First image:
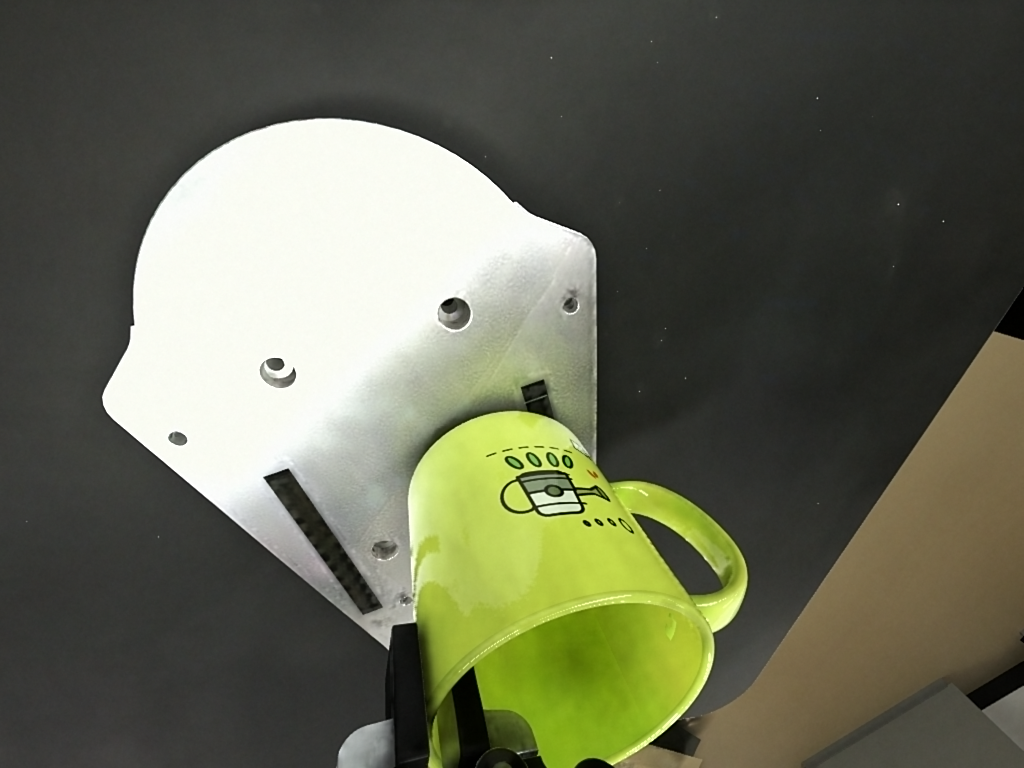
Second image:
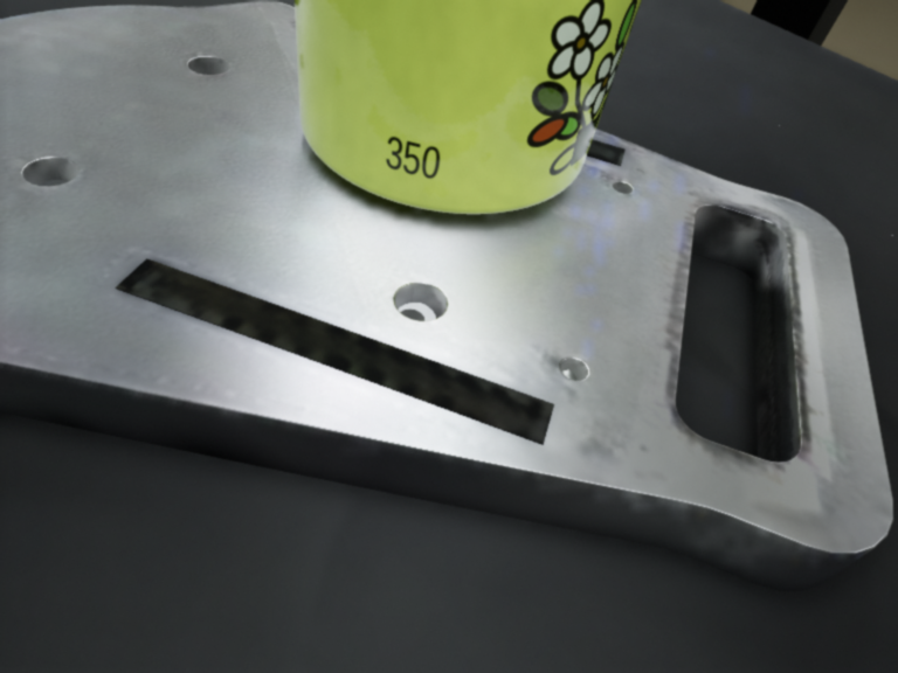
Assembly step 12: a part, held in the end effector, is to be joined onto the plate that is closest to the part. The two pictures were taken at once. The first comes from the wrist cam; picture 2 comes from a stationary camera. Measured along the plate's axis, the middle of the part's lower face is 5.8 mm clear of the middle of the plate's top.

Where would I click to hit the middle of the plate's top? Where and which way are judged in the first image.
[429, 475]

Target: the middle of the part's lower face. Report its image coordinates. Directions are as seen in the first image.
[501, 488]

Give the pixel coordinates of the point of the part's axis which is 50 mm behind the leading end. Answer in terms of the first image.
[531, 574]

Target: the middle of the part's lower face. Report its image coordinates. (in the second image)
[444, 133]

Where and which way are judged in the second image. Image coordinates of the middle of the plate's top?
[353, 182]

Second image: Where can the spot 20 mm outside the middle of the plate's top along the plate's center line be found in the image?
[356, 116]

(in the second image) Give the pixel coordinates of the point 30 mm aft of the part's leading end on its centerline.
[460, 29]

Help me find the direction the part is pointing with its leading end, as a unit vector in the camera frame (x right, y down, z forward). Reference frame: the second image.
[-0.14, 0.67, 0.73]

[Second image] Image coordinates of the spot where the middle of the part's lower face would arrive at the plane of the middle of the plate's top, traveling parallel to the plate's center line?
[442, 150]

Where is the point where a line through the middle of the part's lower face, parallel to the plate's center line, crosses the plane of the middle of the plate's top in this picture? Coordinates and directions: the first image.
[498, 480]

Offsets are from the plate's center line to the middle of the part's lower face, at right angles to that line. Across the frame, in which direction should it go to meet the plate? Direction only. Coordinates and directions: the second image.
left

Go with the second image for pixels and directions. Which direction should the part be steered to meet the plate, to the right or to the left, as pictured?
It should be steered to the left.

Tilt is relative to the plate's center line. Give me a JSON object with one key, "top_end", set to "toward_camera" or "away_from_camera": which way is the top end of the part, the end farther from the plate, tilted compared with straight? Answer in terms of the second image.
{"top_end": "away_from_camera"}

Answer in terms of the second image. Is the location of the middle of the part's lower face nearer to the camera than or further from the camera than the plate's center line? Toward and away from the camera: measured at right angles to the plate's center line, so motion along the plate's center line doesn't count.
further

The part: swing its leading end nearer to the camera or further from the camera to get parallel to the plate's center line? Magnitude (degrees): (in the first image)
nearer, 1°
